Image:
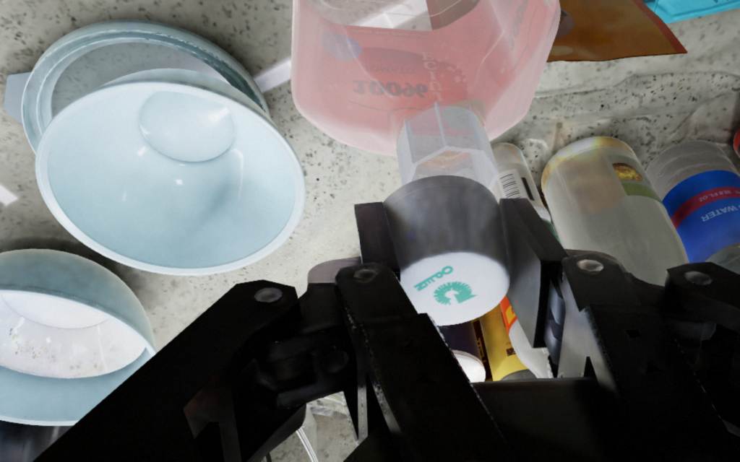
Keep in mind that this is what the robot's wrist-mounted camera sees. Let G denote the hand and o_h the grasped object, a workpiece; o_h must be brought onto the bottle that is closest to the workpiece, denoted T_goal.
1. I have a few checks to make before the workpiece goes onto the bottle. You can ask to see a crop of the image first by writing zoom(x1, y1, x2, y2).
zoom(270, 70, 540, 340)
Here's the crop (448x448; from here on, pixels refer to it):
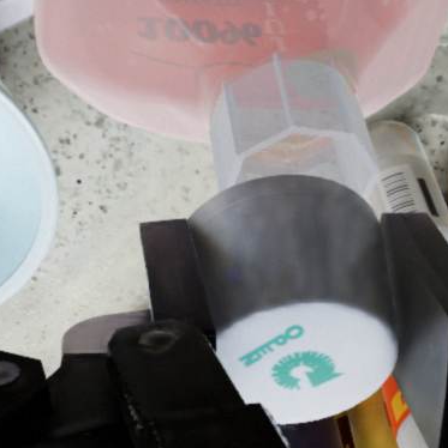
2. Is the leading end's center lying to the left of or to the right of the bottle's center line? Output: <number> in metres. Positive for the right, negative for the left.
-0.006
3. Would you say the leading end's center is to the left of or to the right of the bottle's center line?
Left
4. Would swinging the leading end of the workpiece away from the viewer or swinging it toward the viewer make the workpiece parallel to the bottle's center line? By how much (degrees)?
0°
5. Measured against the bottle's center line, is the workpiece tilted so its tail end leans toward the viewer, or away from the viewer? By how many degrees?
0°
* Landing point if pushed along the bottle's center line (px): [261, 177]
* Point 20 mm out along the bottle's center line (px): [320, 272]
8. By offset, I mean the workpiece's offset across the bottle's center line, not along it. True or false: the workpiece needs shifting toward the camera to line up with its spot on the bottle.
False
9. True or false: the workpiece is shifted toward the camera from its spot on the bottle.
True
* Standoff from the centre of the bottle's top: 0.017 m
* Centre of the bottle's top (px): [300, 187]
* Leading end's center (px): [276, 250]
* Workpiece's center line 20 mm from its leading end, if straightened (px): [296, 348]
